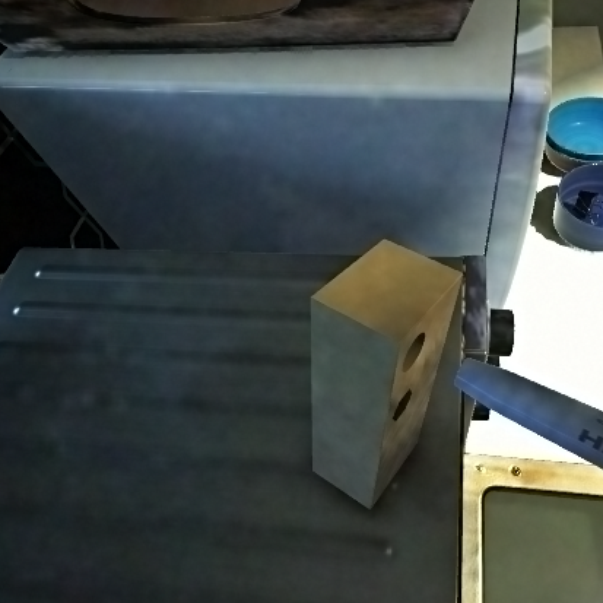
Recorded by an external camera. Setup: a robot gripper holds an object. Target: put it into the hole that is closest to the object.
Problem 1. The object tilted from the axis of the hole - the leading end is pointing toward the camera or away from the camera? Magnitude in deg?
2° away

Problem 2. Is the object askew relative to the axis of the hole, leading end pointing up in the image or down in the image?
down

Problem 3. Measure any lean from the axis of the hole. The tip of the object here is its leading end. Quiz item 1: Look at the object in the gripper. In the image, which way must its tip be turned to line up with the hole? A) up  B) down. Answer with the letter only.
A
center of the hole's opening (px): (413, 352)
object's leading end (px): (460, 371)
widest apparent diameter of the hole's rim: 44 px
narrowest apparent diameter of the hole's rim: 11 px
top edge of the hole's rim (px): (424, 332)
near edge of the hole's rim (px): (408, 349)
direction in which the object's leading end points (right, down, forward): [-0.83, -0.41, 0.37]
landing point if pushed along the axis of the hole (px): (415, 347)
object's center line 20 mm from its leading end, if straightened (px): (524, 404)
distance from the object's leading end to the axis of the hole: 1.6 mm
